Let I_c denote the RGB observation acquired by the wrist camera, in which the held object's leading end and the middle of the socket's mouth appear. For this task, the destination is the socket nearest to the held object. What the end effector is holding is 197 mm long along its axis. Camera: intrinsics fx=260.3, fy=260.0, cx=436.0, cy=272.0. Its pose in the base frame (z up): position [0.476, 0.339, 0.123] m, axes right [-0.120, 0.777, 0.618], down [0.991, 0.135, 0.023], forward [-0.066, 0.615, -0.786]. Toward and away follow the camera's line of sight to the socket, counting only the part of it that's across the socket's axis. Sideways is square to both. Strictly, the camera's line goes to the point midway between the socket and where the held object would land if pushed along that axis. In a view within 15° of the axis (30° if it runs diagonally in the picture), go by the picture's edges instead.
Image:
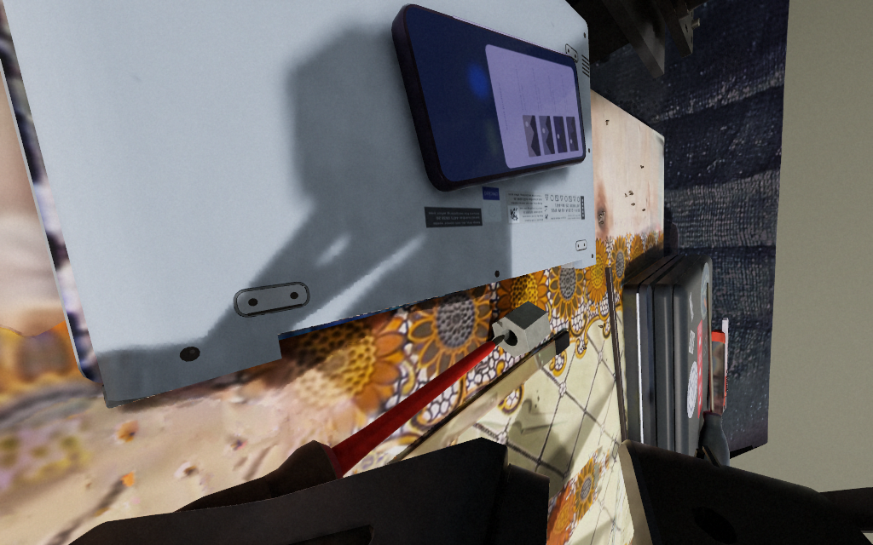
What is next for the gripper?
Swing the held object's rear end 10° further from the camera, pivoting on its leading end. Move the held object 2.6 mm toward the bottom of the picture and 2.4 mm further from the camera. Then push it straight in.
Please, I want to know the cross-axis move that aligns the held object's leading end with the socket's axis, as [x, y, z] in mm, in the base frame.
[3.2, 1.5, -0.2]
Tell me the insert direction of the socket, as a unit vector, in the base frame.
[-0.43, 0.90, 0.00]
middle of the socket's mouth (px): (509, 337)
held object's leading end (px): (504, 335)
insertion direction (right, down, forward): [0.75, -0.30, 0.58]
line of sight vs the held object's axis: 39°
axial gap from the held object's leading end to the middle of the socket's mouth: 4.5 mm
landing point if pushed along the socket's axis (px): (508, 332)
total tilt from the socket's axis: 10°
